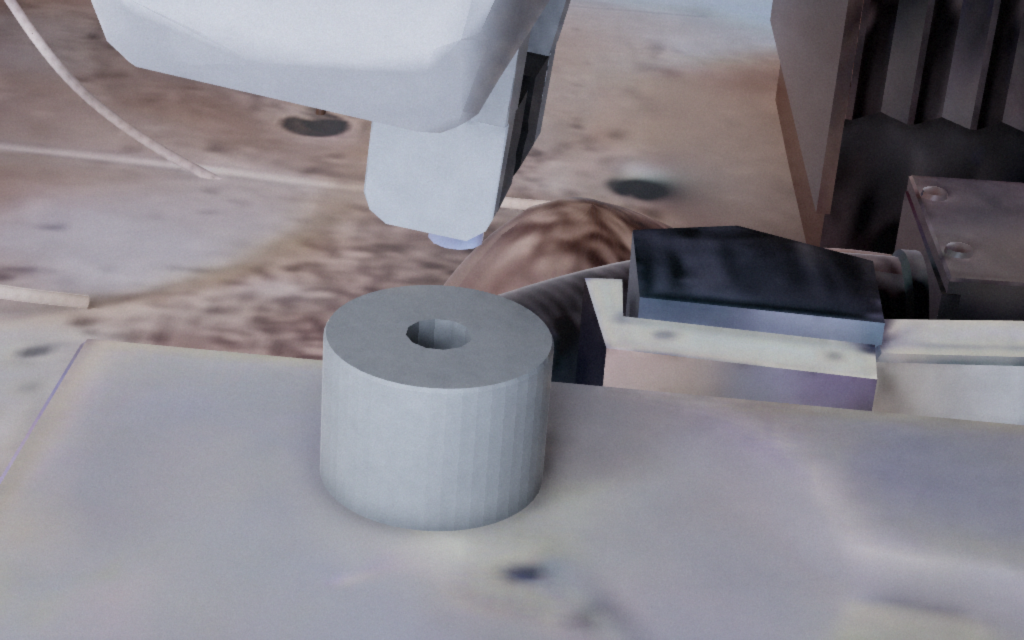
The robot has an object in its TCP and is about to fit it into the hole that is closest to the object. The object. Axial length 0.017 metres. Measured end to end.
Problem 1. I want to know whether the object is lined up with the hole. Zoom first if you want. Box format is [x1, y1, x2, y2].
[370, 200, 560, 390]
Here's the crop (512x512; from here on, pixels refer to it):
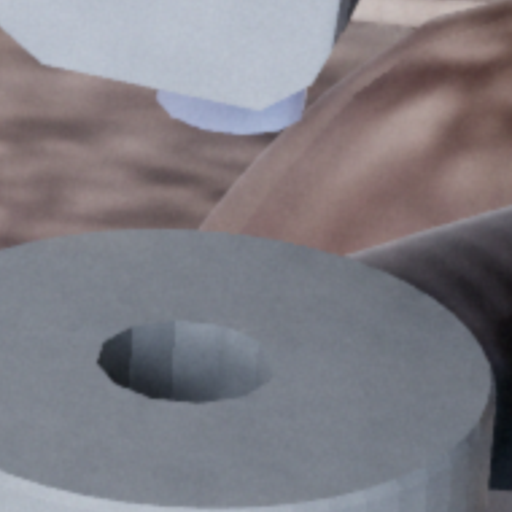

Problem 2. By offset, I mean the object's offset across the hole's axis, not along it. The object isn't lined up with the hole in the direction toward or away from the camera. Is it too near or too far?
Too far

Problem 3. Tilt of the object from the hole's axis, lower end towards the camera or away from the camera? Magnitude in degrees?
1° away

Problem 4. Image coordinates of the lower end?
[231, 101]

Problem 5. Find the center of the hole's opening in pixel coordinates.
[186, 361]

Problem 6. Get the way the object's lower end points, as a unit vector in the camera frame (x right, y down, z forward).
[-0.10, 0.88, 0.46]

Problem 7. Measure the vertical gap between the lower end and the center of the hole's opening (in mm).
15.4

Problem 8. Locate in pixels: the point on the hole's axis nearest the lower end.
[201, 105]

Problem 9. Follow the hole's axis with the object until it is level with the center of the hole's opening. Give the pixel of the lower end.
[215, 357]
